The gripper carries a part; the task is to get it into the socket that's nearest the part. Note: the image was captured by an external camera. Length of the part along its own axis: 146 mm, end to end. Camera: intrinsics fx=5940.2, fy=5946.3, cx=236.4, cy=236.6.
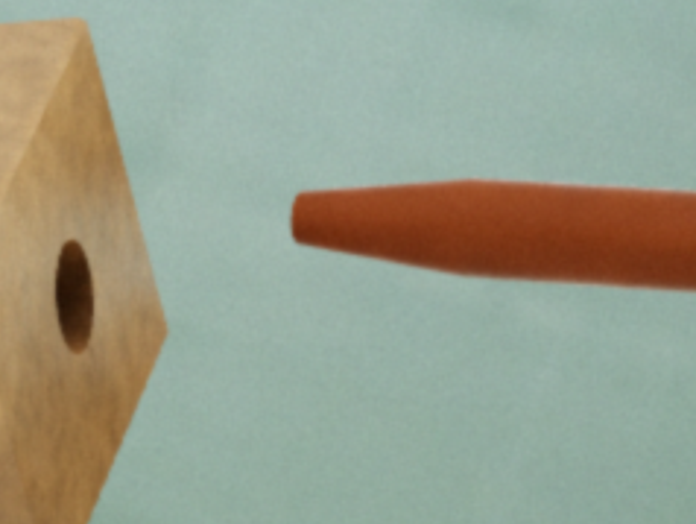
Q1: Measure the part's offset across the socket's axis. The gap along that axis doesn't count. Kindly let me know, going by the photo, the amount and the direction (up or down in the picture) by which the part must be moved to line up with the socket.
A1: Down, 4.2 mm
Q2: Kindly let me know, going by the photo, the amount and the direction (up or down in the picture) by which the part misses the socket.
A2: Up, 4.2 mm
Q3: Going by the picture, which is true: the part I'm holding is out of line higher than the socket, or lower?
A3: higher
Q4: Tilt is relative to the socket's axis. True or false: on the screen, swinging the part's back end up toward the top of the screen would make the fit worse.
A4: False
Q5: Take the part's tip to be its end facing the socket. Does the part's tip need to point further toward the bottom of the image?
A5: Yes
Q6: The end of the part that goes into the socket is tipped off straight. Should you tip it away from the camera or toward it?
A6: toward
